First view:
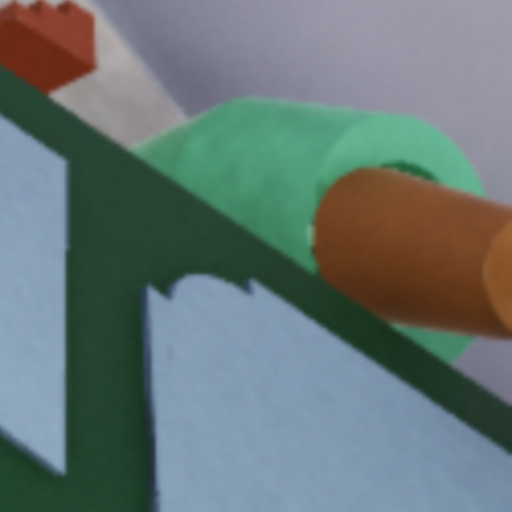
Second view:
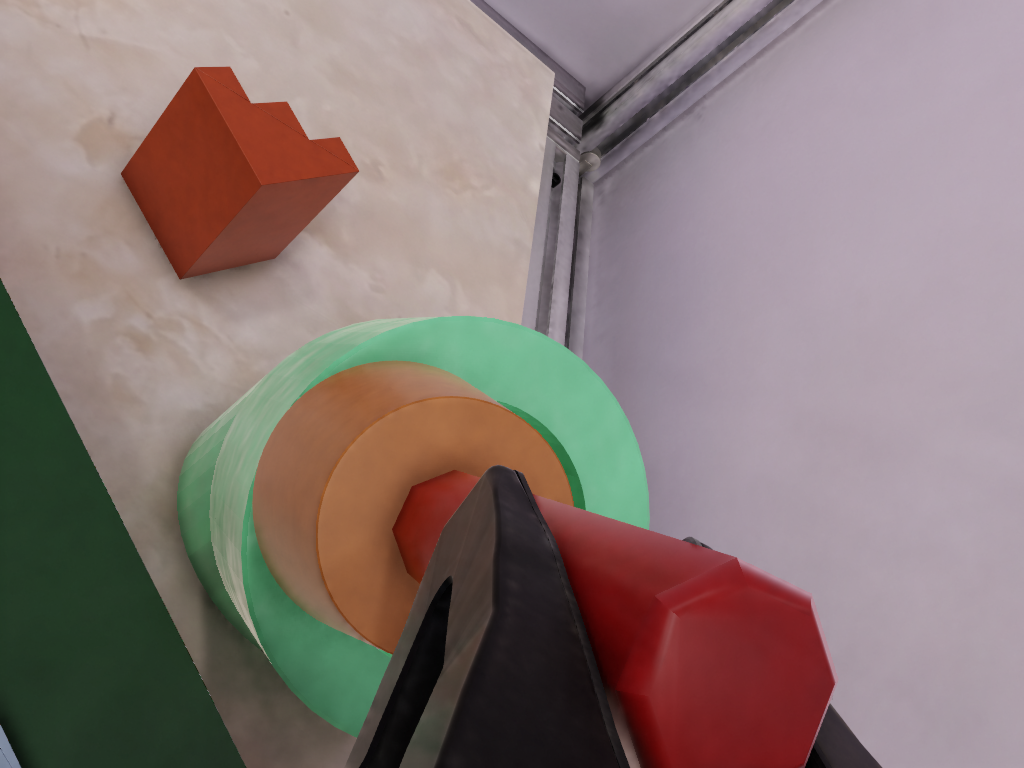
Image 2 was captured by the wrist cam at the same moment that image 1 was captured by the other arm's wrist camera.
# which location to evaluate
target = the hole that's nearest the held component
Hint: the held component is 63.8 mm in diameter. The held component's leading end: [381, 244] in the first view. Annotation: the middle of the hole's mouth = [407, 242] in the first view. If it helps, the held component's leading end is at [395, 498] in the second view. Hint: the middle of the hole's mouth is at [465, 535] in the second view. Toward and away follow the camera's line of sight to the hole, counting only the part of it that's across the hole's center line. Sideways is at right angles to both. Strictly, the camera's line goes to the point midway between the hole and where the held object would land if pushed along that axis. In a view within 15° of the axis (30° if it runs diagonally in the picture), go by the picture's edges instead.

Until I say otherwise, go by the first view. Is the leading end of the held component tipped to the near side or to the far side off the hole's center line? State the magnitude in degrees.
far side, 8°
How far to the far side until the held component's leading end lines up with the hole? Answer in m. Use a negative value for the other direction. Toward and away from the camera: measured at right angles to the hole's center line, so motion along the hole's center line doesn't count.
0.0221
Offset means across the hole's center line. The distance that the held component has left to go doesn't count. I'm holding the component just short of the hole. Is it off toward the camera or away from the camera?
It's off toward the camera.
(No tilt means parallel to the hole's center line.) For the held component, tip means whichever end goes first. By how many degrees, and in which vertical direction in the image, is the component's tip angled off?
2° up
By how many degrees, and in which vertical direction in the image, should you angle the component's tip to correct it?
2° down
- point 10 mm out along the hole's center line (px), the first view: [438, 248]
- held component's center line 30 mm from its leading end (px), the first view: [471, 264]
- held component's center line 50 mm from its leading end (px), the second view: [448, 528]
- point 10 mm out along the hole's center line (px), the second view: [481, 543]
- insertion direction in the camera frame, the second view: [-0.42, -0.05, 0.90]
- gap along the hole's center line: 0.0046 m
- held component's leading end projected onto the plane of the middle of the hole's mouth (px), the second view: [389, 495]
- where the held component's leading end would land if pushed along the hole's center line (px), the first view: [367, 241]
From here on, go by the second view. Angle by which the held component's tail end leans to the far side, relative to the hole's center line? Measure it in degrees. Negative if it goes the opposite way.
-8
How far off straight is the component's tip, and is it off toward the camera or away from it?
8°, away from the camera
